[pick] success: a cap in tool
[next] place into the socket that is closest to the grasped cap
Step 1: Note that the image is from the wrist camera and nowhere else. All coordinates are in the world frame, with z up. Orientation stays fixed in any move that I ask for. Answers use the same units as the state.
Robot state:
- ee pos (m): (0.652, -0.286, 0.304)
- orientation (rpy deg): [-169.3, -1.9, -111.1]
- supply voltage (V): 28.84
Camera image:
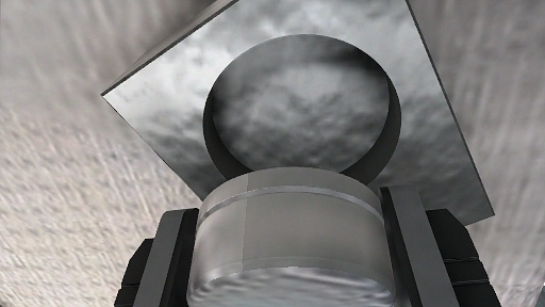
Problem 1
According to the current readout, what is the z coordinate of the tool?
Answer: 0.304
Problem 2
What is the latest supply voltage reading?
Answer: 28.84 V
